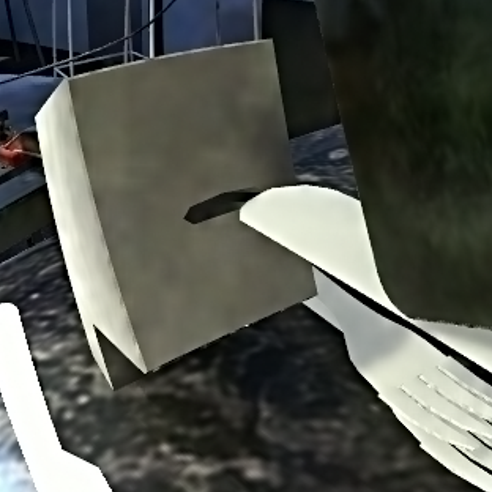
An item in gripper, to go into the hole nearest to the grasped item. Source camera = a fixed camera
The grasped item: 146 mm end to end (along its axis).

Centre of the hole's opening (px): x=224, y=203
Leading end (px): x=270, y=194
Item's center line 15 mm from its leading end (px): x=334, y=225
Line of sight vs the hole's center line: 25°
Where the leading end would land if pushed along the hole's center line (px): x=205, y=193
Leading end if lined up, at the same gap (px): x=293, y=207
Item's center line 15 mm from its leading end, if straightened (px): x=341, y=198
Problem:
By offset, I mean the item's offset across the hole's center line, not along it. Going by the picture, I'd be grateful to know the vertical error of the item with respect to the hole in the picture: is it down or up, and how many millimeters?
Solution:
Up, 1 mm
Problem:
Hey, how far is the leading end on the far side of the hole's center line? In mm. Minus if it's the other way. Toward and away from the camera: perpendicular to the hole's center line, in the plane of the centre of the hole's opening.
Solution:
-3
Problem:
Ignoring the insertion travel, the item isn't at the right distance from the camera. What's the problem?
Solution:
It's too close to the camera.
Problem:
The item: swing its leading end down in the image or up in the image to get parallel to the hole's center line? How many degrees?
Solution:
Down, 11°
